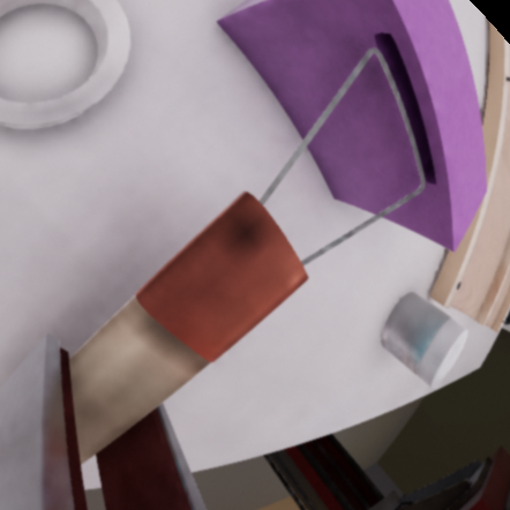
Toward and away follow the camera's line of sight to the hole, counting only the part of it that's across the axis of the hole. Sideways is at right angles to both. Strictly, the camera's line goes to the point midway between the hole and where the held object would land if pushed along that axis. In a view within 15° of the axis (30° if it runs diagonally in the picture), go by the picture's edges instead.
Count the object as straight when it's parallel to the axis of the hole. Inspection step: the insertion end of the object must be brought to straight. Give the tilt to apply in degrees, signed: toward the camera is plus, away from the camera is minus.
-3°
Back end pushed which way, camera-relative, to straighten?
Toward the camera.
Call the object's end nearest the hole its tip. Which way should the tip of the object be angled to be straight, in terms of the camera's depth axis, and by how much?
Away from the camera, 3°
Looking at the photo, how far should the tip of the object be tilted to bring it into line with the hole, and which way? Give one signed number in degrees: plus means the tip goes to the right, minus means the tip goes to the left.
-7°
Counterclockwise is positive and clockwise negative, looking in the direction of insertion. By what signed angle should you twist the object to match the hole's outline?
-3°
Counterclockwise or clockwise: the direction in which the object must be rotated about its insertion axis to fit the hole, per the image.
clockwise
